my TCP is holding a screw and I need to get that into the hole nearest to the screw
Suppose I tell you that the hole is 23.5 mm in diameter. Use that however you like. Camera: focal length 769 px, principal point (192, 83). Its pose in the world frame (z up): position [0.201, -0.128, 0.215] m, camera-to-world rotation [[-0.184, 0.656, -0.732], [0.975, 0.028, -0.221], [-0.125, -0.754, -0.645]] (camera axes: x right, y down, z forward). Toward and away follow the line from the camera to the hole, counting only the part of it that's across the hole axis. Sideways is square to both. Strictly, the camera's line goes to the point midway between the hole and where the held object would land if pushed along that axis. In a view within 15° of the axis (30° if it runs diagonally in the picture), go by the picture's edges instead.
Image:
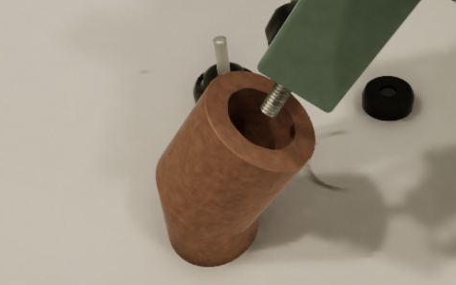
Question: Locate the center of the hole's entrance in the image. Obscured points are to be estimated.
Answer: (261, 118)

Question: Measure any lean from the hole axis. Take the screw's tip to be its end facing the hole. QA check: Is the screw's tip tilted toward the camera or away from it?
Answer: The tip is tilted 6° toward the camera.

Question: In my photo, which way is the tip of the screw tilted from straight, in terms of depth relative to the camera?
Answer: Toward the camera

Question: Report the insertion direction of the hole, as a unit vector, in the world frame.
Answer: [0.00, -0.53, -0.85]

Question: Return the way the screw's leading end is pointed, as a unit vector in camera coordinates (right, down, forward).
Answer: [-0.39, 0.72, 0.58]

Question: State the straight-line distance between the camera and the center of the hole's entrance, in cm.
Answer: 23.7 cm

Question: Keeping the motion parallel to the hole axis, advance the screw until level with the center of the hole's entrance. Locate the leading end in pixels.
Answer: (262, 118)

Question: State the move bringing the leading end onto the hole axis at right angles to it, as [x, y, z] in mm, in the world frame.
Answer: [0.0, -0.3, 0.2]

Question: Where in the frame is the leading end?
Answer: (268, 110)

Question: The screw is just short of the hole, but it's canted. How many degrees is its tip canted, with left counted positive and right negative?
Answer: -5°

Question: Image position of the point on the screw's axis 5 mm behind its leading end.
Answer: (276, 98)

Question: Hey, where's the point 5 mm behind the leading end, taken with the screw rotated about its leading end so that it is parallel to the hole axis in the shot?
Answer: (276, 100)

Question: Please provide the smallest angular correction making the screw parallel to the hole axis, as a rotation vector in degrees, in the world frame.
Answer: [-3, 6, -4]
